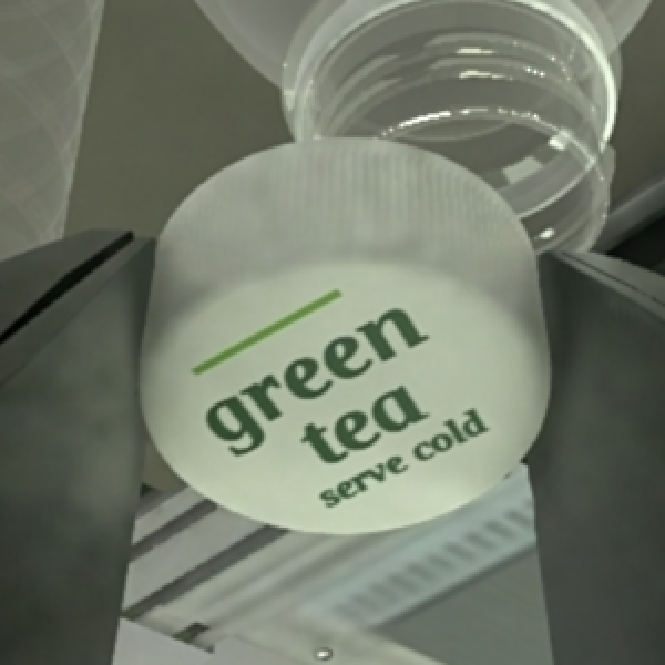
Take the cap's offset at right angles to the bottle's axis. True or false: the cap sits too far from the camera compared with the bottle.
False

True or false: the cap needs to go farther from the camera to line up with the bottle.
True

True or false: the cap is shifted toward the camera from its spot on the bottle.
True

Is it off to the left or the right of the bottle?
left

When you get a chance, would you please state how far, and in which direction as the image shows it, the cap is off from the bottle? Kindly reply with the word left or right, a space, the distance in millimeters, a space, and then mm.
left 10 mm

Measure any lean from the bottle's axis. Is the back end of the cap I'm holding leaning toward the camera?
Yes.
